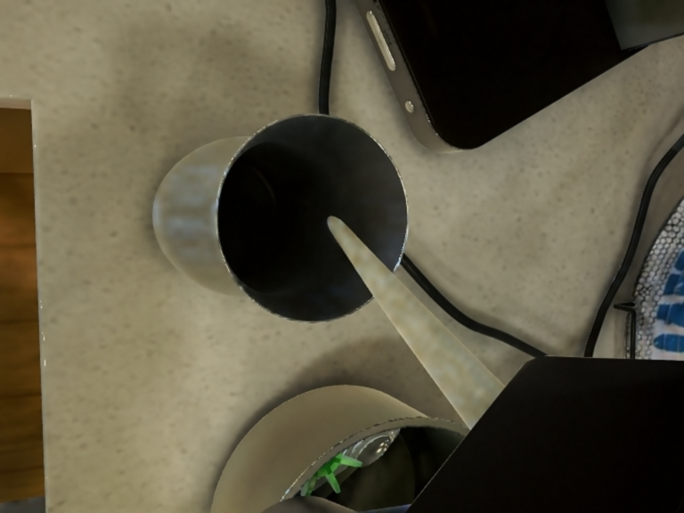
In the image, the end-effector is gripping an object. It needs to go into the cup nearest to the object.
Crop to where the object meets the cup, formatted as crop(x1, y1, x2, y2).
crop(190, 20, 590, 420)
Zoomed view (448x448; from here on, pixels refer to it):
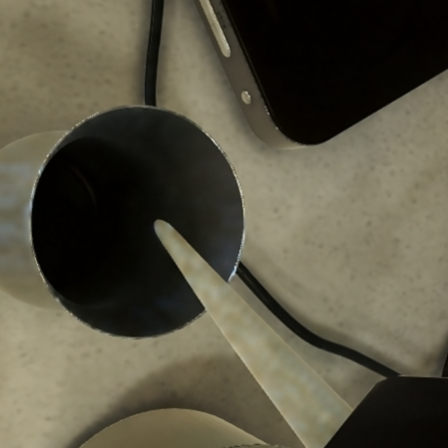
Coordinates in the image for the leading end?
(157, 223)
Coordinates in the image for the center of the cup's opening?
(144, 223)
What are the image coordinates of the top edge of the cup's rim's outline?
(146, 107)
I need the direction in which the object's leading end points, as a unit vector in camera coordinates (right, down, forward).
[-0.13, -0.19, 0.97]
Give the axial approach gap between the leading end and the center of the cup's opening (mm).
12
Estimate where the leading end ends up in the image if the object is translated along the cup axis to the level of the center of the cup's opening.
(143, 222)
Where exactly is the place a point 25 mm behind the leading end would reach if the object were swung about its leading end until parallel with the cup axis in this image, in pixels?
(191, 224)
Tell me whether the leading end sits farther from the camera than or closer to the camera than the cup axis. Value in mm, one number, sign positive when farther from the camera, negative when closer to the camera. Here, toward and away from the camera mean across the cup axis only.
0
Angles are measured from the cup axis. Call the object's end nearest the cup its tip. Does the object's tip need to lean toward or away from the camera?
It needs to lean toward the camera.
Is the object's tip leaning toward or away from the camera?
It's leaning away from the camera.
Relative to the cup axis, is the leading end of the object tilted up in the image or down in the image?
Up
